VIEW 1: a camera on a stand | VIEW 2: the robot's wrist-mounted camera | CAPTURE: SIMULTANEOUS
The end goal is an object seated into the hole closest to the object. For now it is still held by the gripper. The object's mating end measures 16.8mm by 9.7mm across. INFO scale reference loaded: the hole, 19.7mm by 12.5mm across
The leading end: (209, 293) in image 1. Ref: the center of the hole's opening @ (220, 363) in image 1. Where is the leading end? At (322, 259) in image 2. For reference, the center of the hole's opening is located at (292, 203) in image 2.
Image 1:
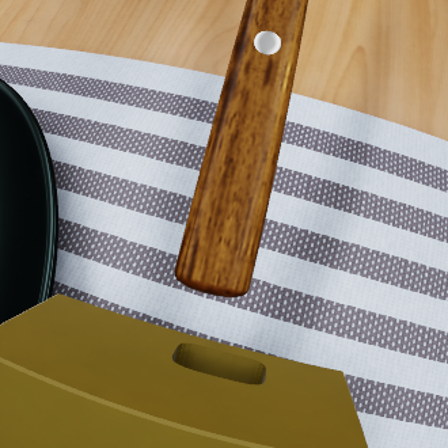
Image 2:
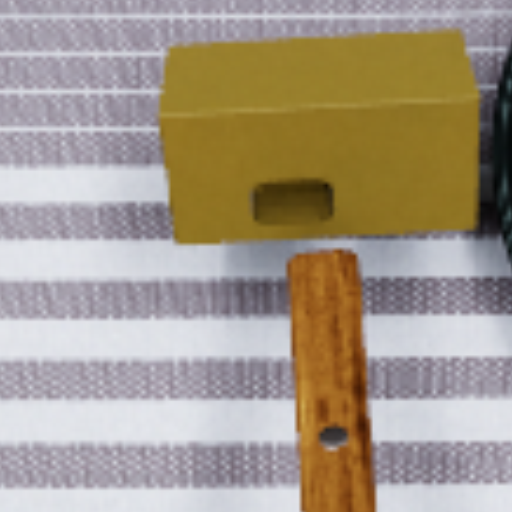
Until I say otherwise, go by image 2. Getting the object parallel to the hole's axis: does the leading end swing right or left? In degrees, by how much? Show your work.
Leading end at (322, 259)
50 mm back along its center line: (334, 425)
If it were straight, that would be at (330, 405)
The difference has a component of 3.3 px right
At about 4.94 px/mm, that's 3.3 / 4.94 = 0.7 mm
Its tail end leans asin(0.7 / 50) = 1° that way, so its leading end points left
So: Right, 1°

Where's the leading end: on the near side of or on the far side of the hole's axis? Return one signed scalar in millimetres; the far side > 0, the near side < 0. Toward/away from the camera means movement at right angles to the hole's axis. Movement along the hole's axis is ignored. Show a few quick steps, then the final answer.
Image 2: leading end at (322, 259), hole at (292, 203)
Image 1: leading end at (209, 293), hole at (220, 363)
Let g be the gap along the axis, d the offset away from image 2's camera, and s the offset to the right in image 2
s ≈ 6.5 mm
In image 2 it looks 13.4 mm out along the axis: 0.55 g + 0.84 d - 0.02 s = 13.4
In image 1 it looks 14.2 mm out along the axis: 0.9 g + 0.44 d + 0.01 s = 14.2
Solving: g = 11.5 mm, d = 8.6 mm
So: 8.6

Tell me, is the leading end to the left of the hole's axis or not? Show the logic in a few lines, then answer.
Leading end at (322, 259), hole at (292, 203)
Gap along the axis ≈ 11.5 mm
Pushed straight in, it lands at (320, 231)
Its miss has a component of 27.4 px right
Scale that way ≈ 4.19 px/mm
Offset = 27.4 / 4.19 = 6.5 mm
So: No

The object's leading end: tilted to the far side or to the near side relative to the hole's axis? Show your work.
Leading end at (322, 259)
50 mm back along its center line: (334, 425)
If it were straight, that would be at (330, 405)
The difference has a component of 21.6 px to the far side
At about 3.66 px/mm, that's 21.6 / 3.66 = 5.9 mm
Its tail end leans asin(5.9 / 50) = 7° that way, so its leading end points to the near side
So: Near side

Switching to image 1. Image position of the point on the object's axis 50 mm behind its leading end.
(259, 78)

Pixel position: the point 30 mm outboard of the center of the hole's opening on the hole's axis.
(255, 224)

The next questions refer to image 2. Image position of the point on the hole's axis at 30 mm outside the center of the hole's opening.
(294, 278)

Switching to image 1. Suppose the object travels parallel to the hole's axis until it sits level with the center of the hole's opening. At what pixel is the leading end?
(198, 339)
